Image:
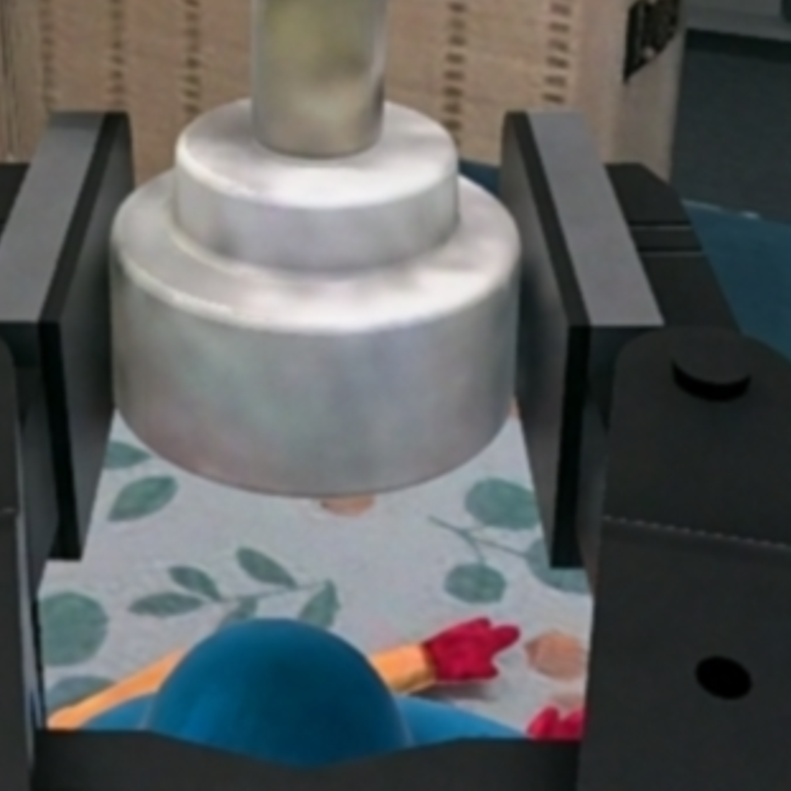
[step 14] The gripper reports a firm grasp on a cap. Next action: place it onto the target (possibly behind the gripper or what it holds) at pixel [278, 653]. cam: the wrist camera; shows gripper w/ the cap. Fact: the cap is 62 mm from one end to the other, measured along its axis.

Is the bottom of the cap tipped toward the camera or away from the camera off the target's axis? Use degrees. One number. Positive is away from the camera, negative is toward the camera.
0

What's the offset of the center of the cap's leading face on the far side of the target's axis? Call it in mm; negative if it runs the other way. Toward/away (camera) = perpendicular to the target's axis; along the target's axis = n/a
-11

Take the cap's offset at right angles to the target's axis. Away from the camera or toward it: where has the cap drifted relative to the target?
Toward it

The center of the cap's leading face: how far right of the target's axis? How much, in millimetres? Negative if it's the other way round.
2

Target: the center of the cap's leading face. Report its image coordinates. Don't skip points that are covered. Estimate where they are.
(311, 384)

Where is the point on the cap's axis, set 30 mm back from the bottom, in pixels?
(318, 73)

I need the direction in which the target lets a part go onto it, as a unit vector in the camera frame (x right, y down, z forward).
[-0.02, 0.94, 0.34]

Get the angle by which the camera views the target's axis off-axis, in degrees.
49 degrees

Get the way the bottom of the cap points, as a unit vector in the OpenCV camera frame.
[-0.01, 0.94, 0.33]

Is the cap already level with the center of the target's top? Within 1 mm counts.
no

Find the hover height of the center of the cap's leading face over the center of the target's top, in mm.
40 mm

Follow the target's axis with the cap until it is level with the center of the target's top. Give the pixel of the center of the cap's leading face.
(295, 734)

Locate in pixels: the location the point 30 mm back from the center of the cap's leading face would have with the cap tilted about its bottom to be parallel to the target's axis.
(324, 74)
